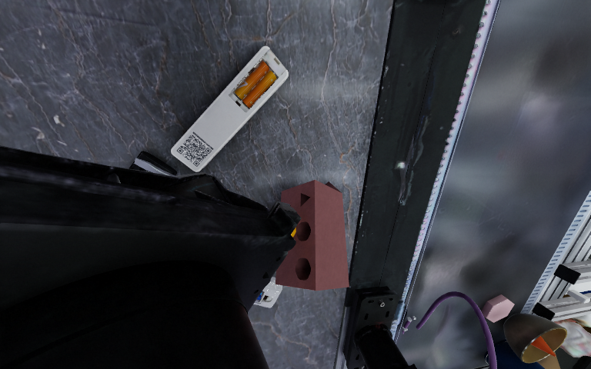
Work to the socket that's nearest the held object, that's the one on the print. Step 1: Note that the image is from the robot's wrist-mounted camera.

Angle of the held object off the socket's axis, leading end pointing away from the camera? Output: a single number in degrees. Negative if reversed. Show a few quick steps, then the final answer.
If it were straight, the held object would be seen about 46° from end-on
It's seen about 63° from end-on
Its back end leans 63 - 46 = 17° further from the camera, so its leading end points nearer to the camera
Final answer: -17

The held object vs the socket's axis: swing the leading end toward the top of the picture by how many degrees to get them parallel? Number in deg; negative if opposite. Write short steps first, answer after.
Leading end at [293, 233]
50 mm back along its center line: [245, 211]
If it were straight, that would be at [247, 224]
The difference has a component of 13.2 px toward the top of the picture
At about 1.28 px/mm, that's 13.2 / 1.28 = 10.3 mm
Its back end leans asin(10.3 / 50) = 12° that way, so its leading end points toward the bottom of the picture
Final answer: +12

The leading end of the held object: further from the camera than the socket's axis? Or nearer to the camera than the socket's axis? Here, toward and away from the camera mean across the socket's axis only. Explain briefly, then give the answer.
Leading end at [293, 233], socket at [303, 231]
Gap along the axis ≈ 4.9 mm
Pushed straight in, it lands at [297, 233]
Its miss has a component of 5.3 px further from the camera
Scale that way ≈ 0.76 px/mm
Offset = 5.3 / 0.76 = 7.0 mm
Final answer: further

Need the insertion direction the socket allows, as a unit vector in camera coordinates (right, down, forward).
[0.70, 0.30, 0.65]

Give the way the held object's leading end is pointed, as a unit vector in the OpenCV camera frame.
[0.81, 0.47, 0.36]

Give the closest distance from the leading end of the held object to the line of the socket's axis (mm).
7.6 mm
